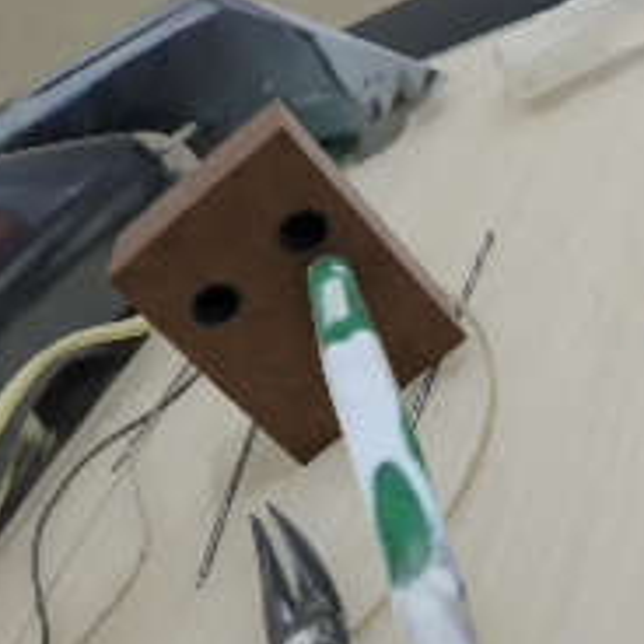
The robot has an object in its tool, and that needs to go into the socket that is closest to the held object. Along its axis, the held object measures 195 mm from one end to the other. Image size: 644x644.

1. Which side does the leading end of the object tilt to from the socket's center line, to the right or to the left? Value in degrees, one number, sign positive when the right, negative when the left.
-1

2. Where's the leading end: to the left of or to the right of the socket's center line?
right

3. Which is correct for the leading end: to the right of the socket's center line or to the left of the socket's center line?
right

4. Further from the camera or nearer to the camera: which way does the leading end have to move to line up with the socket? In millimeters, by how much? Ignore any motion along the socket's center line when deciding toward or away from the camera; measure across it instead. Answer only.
7.9 mm nearer

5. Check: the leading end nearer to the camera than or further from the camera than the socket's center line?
further

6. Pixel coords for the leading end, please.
(327, 271)

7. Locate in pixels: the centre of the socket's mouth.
(303, 232)

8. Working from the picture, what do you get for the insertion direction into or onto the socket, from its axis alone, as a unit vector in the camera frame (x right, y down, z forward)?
[-0.26, -0.47, 0.85]

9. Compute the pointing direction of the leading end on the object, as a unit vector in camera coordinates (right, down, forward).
[-0.29, -0.53, 0.80]

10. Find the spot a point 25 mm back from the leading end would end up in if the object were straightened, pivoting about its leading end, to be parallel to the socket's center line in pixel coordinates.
(338, 312)

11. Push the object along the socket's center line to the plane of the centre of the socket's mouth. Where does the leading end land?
(323, 256)
